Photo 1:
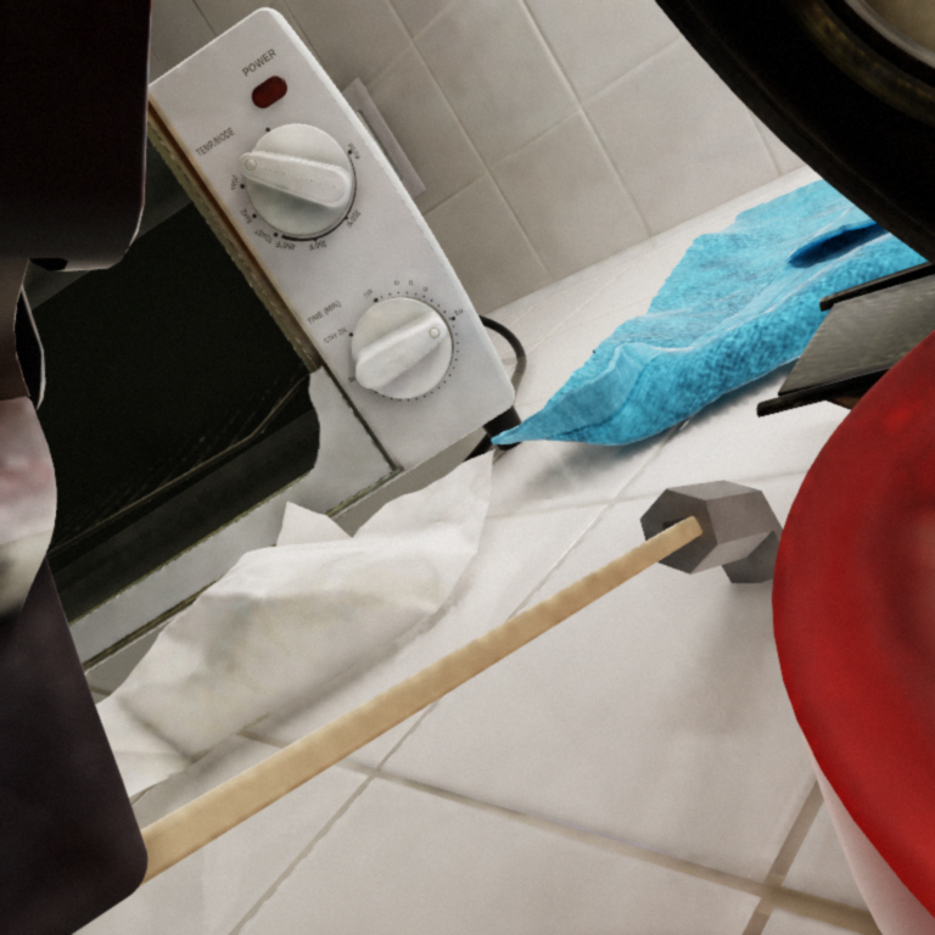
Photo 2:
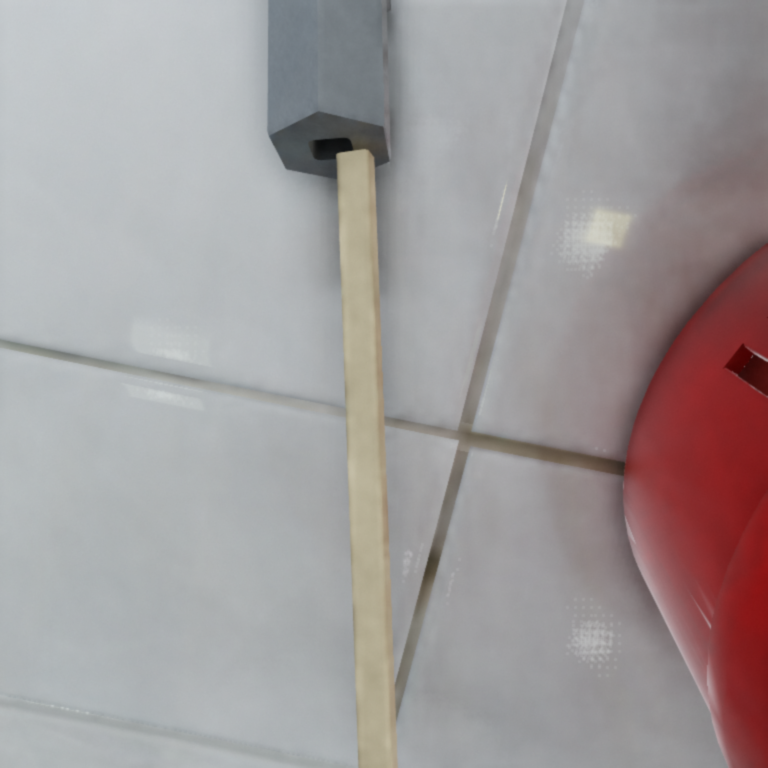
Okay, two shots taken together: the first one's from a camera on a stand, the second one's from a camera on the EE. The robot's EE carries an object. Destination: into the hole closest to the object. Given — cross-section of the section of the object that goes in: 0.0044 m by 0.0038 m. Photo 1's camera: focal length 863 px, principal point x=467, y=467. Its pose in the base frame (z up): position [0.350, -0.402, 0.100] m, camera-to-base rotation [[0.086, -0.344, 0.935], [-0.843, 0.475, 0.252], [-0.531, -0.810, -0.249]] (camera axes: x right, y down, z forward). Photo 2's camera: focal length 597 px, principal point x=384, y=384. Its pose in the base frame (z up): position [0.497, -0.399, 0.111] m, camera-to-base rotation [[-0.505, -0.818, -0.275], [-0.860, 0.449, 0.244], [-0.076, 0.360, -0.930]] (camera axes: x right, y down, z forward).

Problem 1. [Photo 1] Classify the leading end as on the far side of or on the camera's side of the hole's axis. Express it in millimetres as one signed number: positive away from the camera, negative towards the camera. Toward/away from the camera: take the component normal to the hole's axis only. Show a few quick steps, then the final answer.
Photo 1: leading end at x=689, y=528, hole at x=677, y=531
Photo 2: leading end at x=355, y=156, hole at x=331, y=149
Let g be the gap along the axis, d the offset away from photo 1's camera, and s the offset downward in photo 1
s ≈ 0.0 mm
In photo 1 it looks -2.2 mm out along the axis: 0.47 g + 0.88 d = -2.2
In photo 2 it looks 0.8 mm out along the axis: 0.86 g + 0.08 d + 0.5 s = 0.8
Solving: g = 1.2 mm, d = -3.2 mm
Answer: -3.2

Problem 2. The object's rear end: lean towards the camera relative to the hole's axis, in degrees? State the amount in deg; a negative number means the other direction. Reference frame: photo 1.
0

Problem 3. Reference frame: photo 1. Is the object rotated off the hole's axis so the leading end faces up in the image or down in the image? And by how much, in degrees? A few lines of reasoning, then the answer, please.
Leading end at x=689, y=528
50 mm back along its center line: x=544, y=615
If it were straight, that would be at x=529, y=564
The difference has a component of 53.1 px down in the image
At about 7.02 px/mm, that's 53.1 / 7.02 = 7.6 mm
Its rear end leans asin(7.6 / 50) = 9° that way, so its leading end points up in the image
Answer: 9 degrees up

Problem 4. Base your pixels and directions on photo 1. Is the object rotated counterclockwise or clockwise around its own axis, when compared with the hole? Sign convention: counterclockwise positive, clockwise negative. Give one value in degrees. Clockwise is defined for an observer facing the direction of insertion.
9
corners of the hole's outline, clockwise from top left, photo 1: x=661, y=522, x=686, y=515, x=694, y=540, x=668, y=547
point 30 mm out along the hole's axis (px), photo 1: x=591, y=550
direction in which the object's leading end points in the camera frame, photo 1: [0.61, -0.19, 0.77]
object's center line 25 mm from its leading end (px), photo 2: x=362, y=347
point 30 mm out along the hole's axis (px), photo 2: x=334, y=374
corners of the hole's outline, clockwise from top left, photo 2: x=306, y=140, x=349, y=137, x=355, y=157, x=314, y=160
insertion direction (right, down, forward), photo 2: [-0.02, -0.99, 0.15]
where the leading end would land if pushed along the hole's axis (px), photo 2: x=355, y=147
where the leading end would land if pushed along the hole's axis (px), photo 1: x=692, y=528

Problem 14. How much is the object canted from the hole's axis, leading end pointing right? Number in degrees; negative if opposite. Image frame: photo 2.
-1
